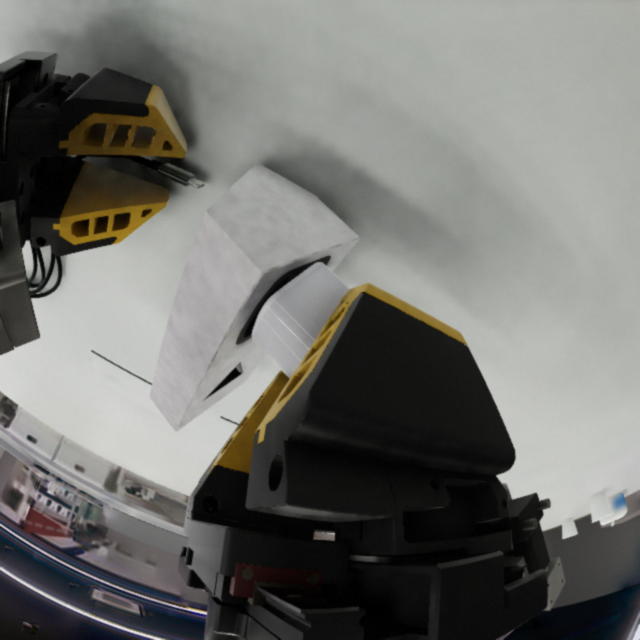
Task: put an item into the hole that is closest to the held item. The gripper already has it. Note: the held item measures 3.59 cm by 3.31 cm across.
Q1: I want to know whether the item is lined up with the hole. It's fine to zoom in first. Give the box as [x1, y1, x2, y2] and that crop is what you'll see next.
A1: [160, 200, 340, 380]
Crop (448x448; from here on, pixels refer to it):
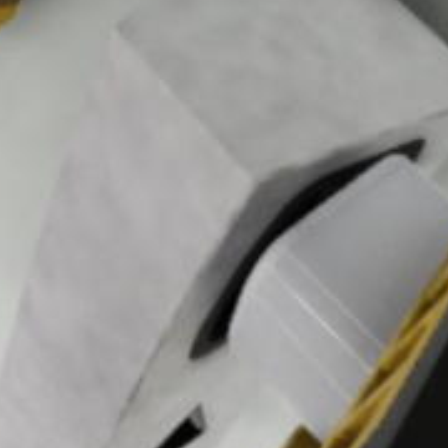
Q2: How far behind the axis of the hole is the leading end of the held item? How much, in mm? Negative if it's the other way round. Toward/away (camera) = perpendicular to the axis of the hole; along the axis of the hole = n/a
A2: -16.4
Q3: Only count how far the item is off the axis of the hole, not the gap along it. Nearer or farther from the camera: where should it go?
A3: farther
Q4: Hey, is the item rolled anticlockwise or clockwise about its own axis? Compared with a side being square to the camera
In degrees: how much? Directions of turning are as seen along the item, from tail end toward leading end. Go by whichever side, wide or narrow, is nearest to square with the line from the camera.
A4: 29.3° clockwise
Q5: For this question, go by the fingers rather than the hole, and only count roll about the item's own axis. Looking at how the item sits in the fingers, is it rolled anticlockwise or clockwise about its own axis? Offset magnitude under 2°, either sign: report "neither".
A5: Anticlockwise
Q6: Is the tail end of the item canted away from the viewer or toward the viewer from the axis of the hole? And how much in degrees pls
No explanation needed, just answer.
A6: 2.2° away
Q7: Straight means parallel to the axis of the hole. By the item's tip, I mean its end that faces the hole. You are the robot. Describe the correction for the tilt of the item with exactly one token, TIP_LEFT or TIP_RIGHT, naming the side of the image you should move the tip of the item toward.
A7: TIP_RIGHT
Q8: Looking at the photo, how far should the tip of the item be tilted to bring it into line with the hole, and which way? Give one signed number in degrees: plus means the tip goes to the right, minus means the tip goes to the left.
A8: 1.9°
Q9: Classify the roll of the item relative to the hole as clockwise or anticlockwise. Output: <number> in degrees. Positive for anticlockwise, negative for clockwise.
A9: 20.2
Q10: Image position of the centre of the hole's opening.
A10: [306, 250]
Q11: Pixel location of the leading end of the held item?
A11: [306, 250]
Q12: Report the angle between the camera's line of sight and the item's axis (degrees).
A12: 78.4
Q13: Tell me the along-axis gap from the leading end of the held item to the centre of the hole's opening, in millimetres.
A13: 4.0
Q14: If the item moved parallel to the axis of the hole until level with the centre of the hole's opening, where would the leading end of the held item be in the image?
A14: [289, 231]
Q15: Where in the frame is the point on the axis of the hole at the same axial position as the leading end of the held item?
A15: [321, 266]
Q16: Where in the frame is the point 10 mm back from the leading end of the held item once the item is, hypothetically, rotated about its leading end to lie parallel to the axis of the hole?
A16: [350, 297]
